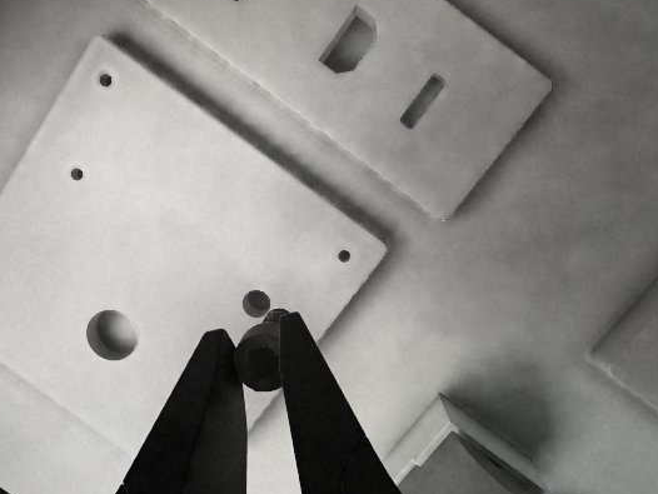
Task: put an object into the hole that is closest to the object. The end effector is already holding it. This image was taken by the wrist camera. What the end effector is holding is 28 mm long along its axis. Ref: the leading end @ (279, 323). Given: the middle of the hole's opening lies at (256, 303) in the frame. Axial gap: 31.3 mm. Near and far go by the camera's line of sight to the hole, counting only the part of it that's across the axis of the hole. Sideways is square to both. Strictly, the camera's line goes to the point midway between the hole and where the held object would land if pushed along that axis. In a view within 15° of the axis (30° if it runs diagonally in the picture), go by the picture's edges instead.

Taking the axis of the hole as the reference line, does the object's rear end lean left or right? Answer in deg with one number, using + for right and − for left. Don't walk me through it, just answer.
0

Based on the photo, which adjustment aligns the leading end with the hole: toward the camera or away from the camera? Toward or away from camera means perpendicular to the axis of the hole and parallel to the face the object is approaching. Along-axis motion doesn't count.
away

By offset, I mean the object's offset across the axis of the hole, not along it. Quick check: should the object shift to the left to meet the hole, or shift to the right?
It should shift to the left.

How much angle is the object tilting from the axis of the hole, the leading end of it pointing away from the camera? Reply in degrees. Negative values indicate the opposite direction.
0

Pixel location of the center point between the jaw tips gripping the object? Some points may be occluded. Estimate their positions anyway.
(254, 337)

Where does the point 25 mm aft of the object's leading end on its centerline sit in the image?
(265, 357)

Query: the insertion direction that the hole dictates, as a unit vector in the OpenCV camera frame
[0.08, -0.17, 0.98]

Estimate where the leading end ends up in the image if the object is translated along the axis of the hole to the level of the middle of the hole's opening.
(291, 295)

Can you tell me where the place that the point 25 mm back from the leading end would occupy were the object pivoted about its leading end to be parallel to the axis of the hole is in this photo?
(265, 356)
